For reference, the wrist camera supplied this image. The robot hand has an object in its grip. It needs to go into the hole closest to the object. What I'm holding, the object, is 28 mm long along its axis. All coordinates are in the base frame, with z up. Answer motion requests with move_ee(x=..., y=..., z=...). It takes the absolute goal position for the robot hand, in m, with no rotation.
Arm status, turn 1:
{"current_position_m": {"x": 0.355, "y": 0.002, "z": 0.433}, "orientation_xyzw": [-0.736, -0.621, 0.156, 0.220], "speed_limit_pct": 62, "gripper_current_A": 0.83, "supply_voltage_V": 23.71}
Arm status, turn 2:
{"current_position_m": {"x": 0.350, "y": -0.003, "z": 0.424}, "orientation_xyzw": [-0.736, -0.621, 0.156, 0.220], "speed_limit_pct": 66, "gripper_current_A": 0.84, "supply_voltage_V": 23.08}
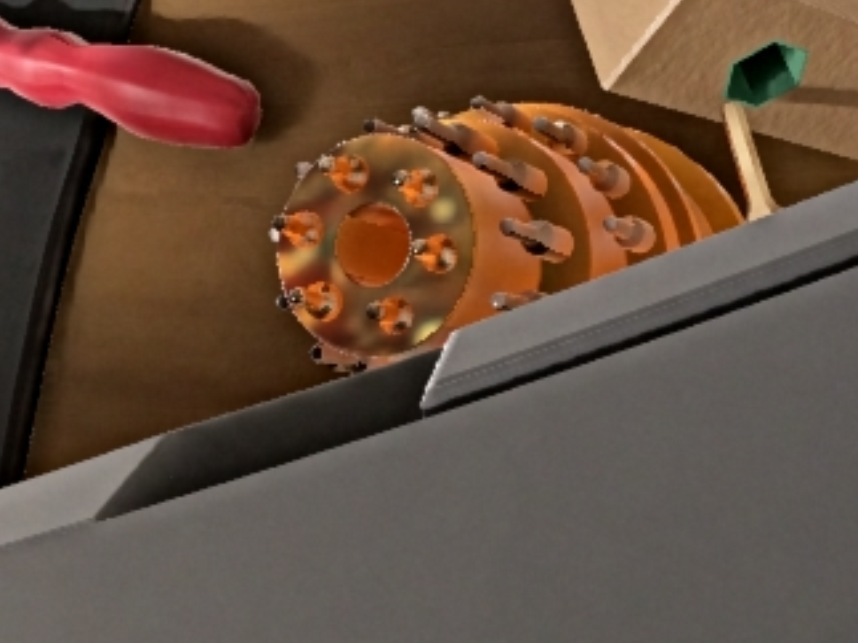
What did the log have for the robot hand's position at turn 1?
{"x": 0.355, "y": 0.002, "z": 0.433}
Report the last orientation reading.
[-0.736, -0.621, 0.156, 0.220]
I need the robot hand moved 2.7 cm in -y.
move_ee(x=0.350, y=-0.030, z=0.424)
